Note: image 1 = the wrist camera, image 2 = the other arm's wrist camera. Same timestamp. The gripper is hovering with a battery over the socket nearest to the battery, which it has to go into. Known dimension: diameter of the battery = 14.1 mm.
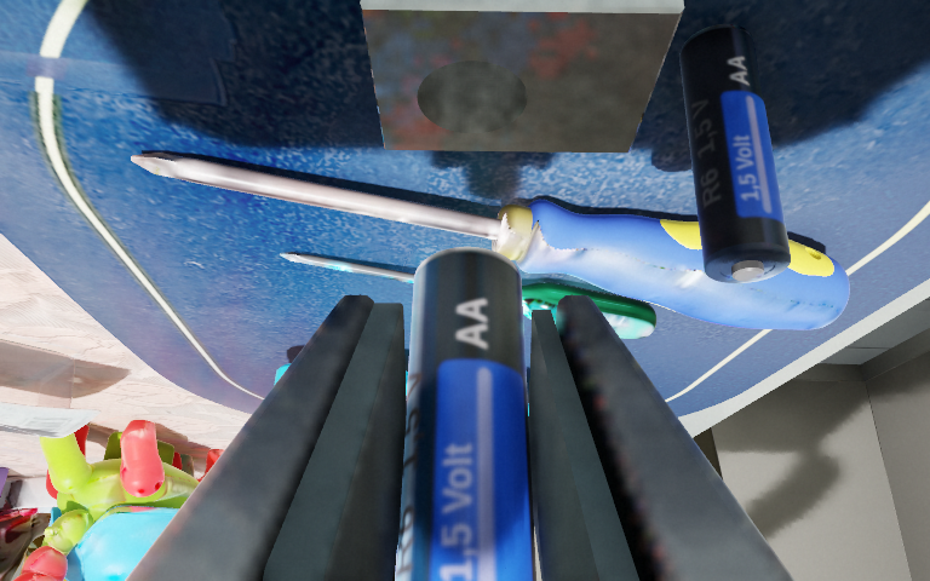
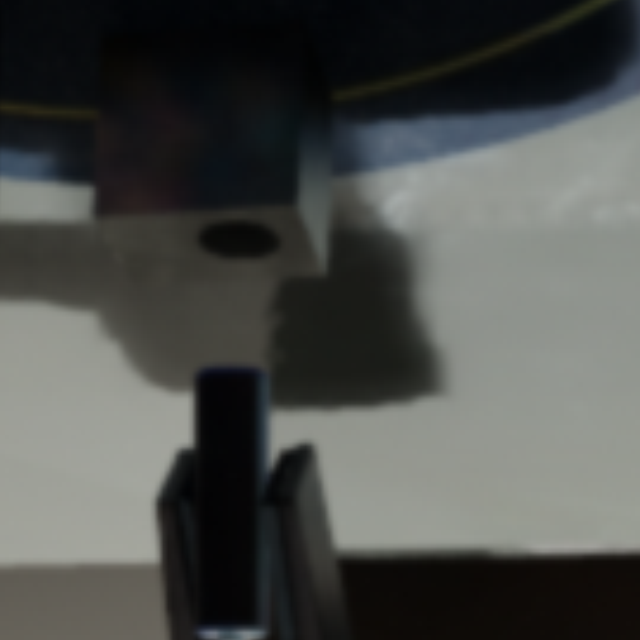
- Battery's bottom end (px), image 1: (467, 277)
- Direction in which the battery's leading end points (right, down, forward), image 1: [0.01, -0.81, 0.59]
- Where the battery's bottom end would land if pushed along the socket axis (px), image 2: (238, 234)
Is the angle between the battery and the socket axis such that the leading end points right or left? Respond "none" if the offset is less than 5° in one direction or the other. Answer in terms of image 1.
none
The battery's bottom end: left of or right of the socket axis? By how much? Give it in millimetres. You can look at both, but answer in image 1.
Left, 0.4 mm
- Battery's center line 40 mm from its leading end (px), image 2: (231, 587)
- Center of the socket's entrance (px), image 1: (472, 99)
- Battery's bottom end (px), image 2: (231, 372)
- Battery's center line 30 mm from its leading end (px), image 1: (466, 502)
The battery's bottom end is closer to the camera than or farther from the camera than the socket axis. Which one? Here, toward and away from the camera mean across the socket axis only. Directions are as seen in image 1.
Farther
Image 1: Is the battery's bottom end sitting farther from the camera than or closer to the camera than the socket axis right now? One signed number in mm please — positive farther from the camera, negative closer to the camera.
2.5
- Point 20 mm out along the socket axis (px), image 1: (471, 220)
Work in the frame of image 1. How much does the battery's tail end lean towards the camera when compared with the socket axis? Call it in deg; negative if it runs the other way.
12
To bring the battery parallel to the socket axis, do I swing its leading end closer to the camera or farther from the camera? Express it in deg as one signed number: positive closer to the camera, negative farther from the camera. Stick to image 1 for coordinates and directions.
12
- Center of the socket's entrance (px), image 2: (239, 240)
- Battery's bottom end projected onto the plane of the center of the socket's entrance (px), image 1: (469, 110)
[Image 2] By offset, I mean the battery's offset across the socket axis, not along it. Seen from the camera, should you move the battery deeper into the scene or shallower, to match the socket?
Deeper
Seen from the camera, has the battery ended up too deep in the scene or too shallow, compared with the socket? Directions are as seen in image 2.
Too shallow
